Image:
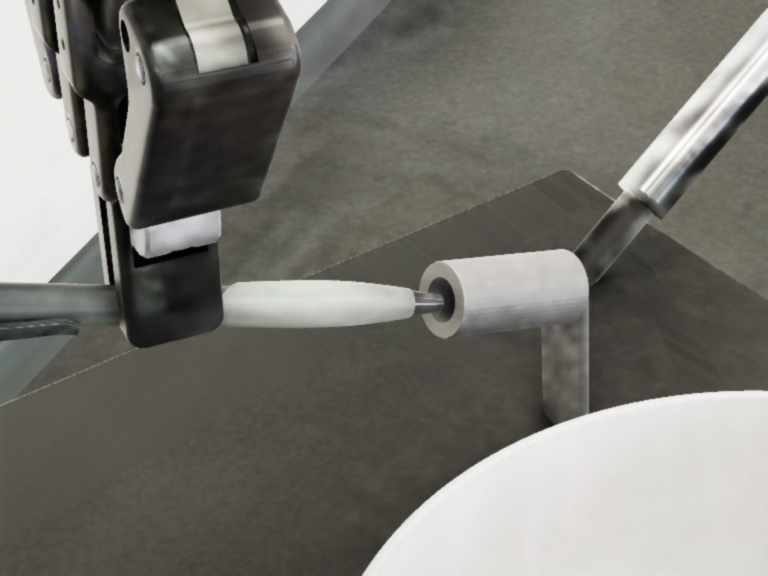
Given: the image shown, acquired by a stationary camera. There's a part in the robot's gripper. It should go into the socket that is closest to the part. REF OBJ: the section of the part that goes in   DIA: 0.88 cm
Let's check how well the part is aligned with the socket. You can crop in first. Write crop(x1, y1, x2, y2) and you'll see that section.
crop(280, 200, 480, 400)
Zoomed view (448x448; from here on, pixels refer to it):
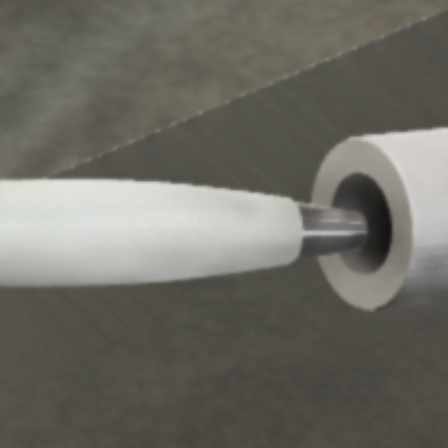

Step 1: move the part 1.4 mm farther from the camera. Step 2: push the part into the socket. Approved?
No. Tilt the part's rear end 5° down in the image and 9° closer to the camera, pivoting on its leading end. Then make that move, and push it straight in.

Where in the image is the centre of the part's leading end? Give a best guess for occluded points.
x=359, y=230

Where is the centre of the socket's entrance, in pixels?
x=361, y=224

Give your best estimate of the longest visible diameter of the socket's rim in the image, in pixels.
103 px

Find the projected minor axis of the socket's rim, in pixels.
61 px

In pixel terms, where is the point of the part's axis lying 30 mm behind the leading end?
x=98, y=232

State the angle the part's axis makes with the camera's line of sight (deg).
63°

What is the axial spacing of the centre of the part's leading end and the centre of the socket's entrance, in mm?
1.3 mm

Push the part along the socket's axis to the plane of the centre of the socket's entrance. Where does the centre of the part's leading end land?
x=369, y=229

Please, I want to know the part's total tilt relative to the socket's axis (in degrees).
10°
